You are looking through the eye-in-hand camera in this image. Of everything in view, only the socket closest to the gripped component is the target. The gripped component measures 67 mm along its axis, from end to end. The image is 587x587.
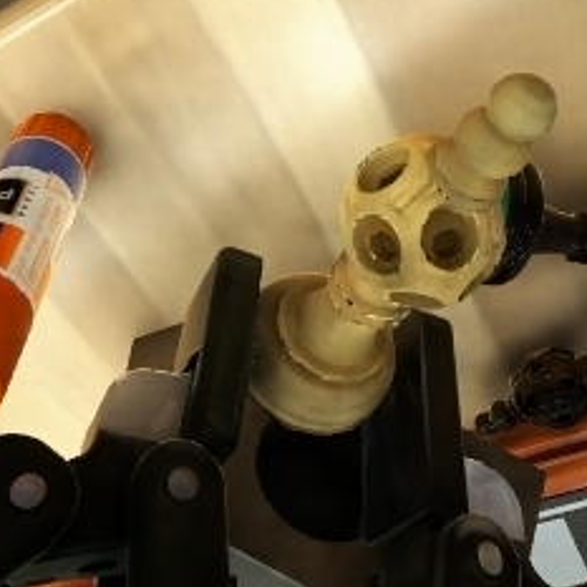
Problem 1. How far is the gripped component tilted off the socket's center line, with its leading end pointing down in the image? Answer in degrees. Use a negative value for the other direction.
-2

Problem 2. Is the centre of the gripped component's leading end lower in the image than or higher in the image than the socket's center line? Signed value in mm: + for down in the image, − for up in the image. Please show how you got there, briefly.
Leading end at x=306, y=359, socket at x=328, y=466
Gap along the axis ≈ 27.8 mm
Pushed straight in, it lands at x=266, y=424
Its miss has a component of 35.9 px up in the image
Scale that way ≈ 4.52 px/mm
Offset = 35.9 / 4.52 = 7.9 mm
Answer: -7.9

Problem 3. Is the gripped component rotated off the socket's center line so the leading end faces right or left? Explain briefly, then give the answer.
Leading end at x=306, y=359
50 mm back along its center line: x=450, y=181
If it were straight, that would be at x=425, y=165
The difference has a component of 23.3 px right
At about 7.49 px/mm, that's 23.3 / 7.49 = 3.1 mm
Its tail end leans asin(3.1 / 50) = 4° that way, so its leading end points left
Answer: Left
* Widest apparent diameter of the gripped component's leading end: 164 px
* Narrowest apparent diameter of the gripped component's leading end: 135 px
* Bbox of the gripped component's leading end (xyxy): [228, 288, 382, 437]
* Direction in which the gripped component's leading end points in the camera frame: [-0.30, 0.50, 0.81]
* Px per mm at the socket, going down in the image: 4.6
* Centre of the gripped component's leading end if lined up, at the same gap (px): x=379, y=407
